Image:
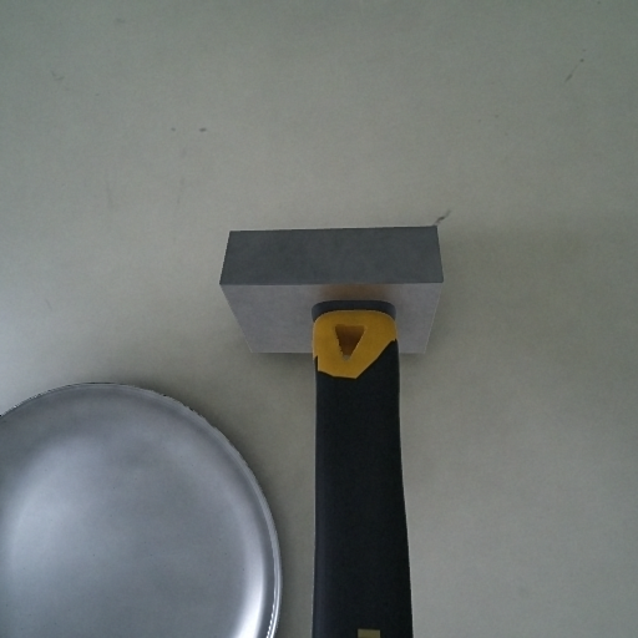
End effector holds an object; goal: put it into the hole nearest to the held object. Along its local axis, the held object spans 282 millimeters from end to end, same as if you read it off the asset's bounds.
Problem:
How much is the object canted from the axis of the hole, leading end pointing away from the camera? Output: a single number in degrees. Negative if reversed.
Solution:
5
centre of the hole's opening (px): (353, 316)
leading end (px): (354, 320)
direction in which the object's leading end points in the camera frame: [0.04, -0.81, 0.59]
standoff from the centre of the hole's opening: 2.2 mm
